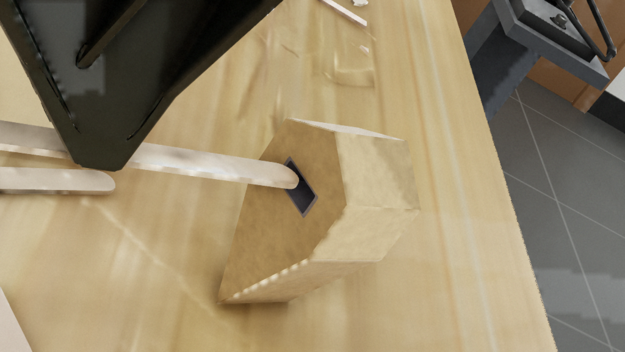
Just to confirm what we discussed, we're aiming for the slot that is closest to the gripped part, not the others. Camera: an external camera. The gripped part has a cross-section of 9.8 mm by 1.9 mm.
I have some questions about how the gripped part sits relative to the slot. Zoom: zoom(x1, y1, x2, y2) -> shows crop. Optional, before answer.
zoom(200, 80, 390, 270)
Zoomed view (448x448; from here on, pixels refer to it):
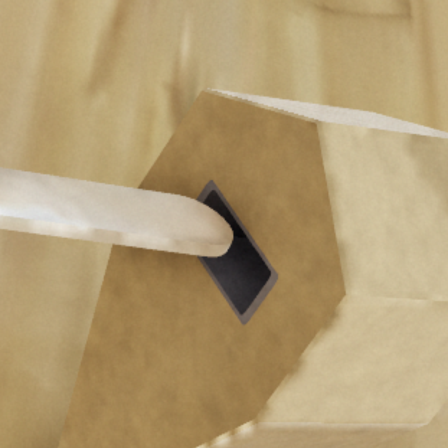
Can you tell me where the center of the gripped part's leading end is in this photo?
[225, 230]
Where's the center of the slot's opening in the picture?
[227, 251]
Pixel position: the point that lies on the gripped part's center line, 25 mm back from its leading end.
[49, 204]
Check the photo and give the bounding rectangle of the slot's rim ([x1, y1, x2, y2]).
[184, 187, 272, 317]
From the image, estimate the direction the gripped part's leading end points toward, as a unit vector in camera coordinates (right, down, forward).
[0.77, 0.12, 0.62]
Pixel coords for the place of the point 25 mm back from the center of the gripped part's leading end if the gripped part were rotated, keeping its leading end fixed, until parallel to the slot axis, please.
[60, 216]
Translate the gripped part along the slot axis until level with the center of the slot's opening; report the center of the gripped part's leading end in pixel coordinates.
[244, 231]
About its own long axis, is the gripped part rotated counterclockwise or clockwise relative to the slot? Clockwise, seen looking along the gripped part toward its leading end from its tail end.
counterclockwise
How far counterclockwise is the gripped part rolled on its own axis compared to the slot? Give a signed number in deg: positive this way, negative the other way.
5
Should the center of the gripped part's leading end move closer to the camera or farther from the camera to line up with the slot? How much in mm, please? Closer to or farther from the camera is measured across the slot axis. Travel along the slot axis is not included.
farther, 2.7 mm
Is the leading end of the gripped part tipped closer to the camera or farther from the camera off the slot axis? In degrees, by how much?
closer, 5 deg
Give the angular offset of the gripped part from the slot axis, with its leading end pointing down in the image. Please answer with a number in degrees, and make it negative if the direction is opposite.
3
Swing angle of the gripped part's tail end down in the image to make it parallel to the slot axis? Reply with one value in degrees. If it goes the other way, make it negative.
3
